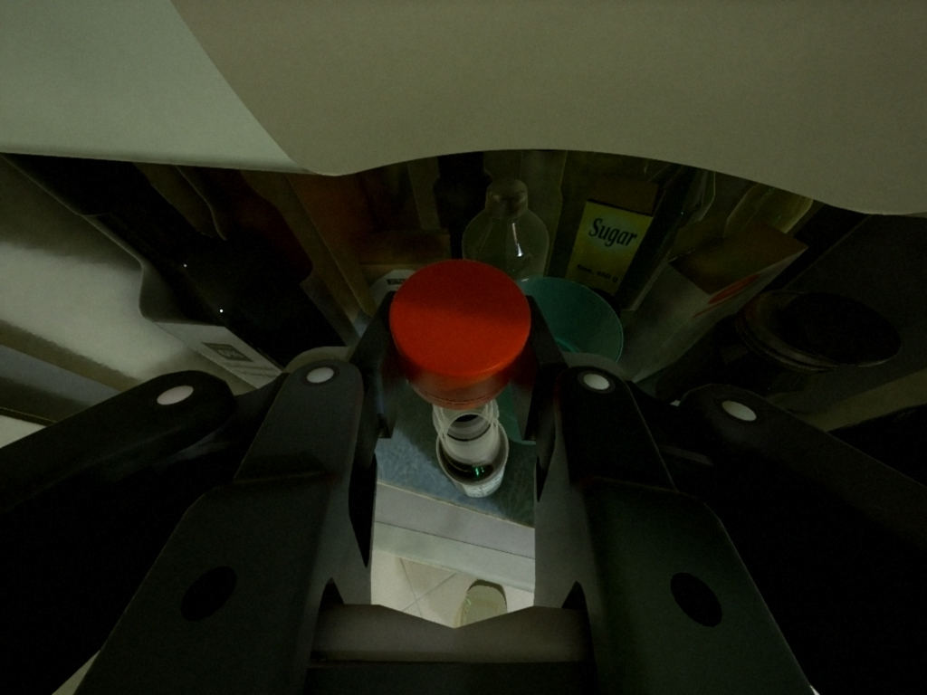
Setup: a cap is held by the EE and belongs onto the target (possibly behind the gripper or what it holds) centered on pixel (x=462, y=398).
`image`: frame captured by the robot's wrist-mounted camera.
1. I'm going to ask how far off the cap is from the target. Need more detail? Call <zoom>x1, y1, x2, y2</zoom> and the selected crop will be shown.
<zoom>330, 250, 620, 540</zoom>
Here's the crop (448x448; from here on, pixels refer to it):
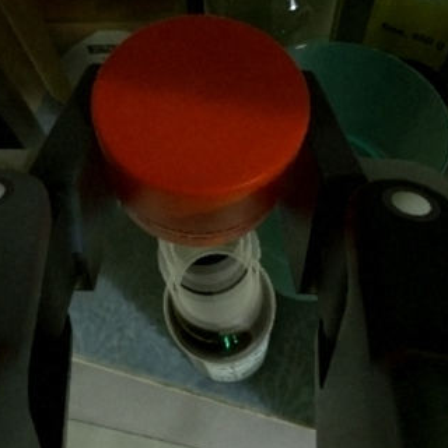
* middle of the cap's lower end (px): [198, 164]
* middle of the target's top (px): [204, 228]
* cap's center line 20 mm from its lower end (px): [201, 103]
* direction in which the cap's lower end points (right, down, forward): [-0.03, 0.47, 0.88]
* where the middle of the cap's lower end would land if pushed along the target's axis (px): [214, 252]
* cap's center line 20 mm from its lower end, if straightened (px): [186, 94]
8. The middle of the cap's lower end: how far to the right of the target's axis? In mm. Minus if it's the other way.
2
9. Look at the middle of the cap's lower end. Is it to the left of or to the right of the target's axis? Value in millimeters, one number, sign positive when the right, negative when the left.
2
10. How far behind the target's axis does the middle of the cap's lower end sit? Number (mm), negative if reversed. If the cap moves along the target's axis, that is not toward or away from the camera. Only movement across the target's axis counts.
-7
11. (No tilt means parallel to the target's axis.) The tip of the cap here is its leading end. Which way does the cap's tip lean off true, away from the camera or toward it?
Away
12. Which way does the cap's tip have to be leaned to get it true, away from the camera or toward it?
Toward
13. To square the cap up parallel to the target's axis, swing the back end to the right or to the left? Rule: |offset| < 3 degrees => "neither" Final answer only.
left
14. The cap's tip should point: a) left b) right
b
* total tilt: 8 degrees
